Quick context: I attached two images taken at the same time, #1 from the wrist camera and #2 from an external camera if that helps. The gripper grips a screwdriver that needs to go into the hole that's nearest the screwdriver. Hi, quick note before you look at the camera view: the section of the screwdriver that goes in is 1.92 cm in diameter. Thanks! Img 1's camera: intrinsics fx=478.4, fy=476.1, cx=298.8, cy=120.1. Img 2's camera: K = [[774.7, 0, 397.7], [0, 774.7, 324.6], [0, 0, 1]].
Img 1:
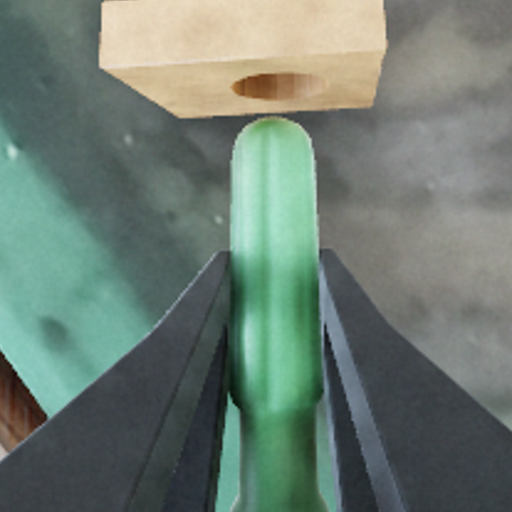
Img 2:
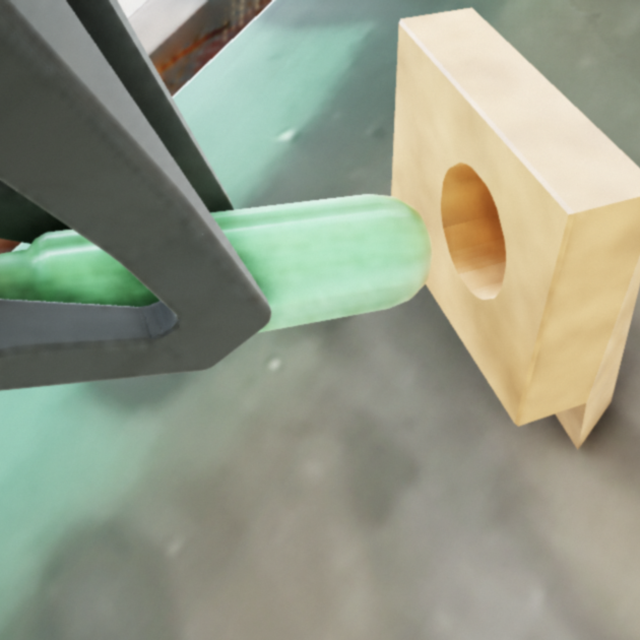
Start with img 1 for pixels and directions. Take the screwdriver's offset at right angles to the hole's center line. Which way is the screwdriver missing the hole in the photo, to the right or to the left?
It's missing it to the left.

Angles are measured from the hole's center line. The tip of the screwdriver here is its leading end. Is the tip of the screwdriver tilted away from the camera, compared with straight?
Yes

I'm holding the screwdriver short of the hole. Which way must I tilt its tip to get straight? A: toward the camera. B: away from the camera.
A

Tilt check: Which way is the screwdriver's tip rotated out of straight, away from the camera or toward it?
The tip is rotated 7.4° away from the camera.

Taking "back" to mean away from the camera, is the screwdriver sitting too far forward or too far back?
too far back

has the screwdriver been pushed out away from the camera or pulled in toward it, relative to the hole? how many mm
pushed out away from the camera, 2.7 mm

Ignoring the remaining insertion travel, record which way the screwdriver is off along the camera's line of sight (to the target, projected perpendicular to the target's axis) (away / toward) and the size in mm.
Away, 2.7 mm
